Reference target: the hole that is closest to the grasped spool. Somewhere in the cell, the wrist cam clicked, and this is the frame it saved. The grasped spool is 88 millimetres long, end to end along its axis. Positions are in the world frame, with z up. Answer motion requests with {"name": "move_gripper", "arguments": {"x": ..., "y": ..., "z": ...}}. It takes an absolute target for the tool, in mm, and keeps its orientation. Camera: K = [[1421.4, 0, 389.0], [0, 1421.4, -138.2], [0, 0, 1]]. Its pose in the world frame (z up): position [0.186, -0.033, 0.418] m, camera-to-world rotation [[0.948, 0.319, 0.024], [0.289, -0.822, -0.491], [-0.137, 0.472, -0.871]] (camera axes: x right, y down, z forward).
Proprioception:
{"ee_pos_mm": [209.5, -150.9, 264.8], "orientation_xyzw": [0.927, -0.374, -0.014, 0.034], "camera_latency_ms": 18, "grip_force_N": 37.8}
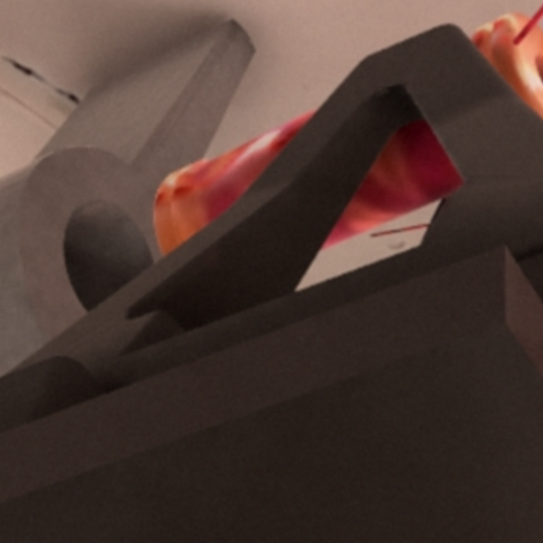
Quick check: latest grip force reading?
37.8 N

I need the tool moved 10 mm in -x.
{"name": "move_gripper", "arguments": {"x": 199.5, "y": -150.9, "z": 264.8}}

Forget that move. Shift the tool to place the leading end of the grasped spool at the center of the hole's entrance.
{"name": "move_gripper", "arguments": {"x": 199.1, "y": -165.7, "z": 261.2}}
